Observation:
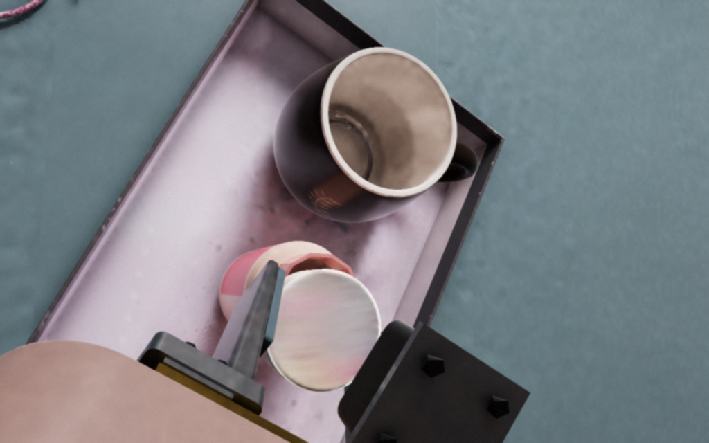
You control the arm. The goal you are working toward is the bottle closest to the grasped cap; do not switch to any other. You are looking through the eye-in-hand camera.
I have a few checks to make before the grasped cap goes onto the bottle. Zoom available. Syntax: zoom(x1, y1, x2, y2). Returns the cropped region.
zoom(180, 163, 460, 443)
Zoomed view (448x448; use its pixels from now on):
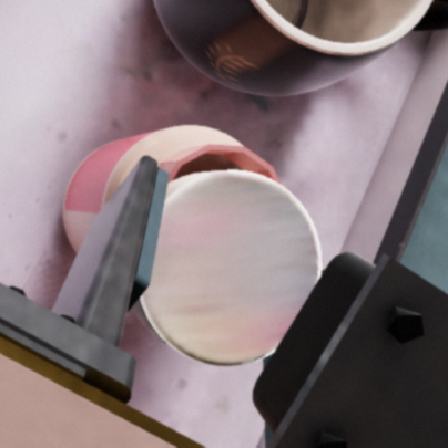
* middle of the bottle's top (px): x=224, y=214
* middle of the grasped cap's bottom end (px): x=208, y=260
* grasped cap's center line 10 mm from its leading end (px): x=222, y=264
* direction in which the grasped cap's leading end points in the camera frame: [-0.37, 0.11, 0.92]
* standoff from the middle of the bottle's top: 9.9 mm
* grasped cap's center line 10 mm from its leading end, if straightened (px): x=223, y=263
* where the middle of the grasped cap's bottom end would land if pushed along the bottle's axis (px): x=195, y=257
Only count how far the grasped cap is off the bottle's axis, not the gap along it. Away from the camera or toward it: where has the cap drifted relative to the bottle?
Toward it
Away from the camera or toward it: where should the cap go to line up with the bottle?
Away from it
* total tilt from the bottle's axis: 2 deg
